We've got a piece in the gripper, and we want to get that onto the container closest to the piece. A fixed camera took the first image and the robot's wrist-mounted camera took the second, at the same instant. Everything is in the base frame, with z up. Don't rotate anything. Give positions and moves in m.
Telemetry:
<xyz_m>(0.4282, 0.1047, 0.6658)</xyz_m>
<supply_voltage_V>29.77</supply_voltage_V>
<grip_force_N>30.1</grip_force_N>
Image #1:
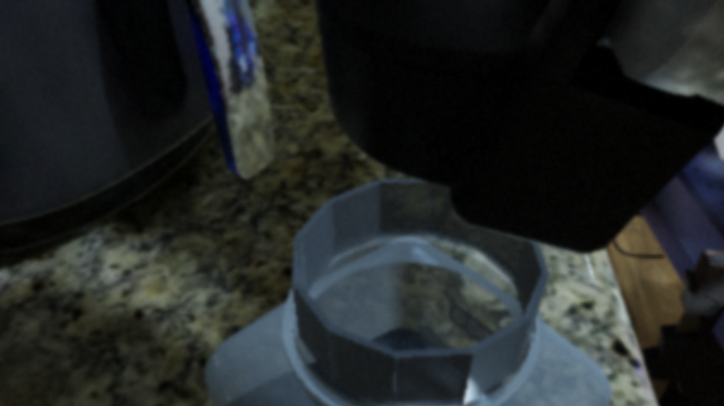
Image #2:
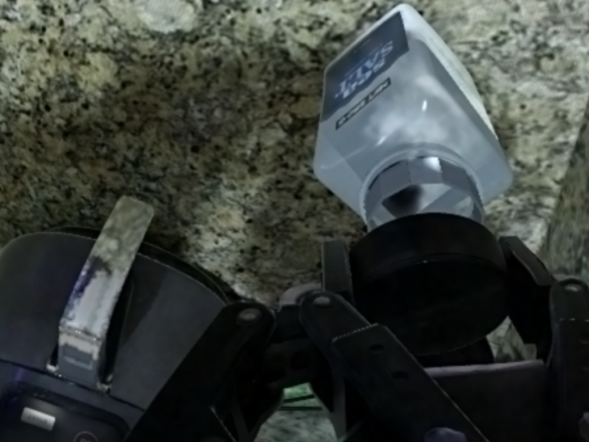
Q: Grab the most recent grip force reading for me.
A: 30.1 N
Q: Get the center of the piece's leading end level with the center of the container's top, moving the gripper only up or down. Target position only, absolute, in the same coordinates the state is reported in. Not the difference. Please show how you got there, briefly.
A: Now at (0.4282, 0.1047, 0.6658)
Move by (0.0000, 0.0000, -0.0341)
x: 0.4282 + 0.0000 = 0.4282
y: 0.1047 + 0.0000 = 0.1047
z: 0.6658 - 0.0341 = 0.6317
Final answer: (0.4282, 0.1047, 0.6317)
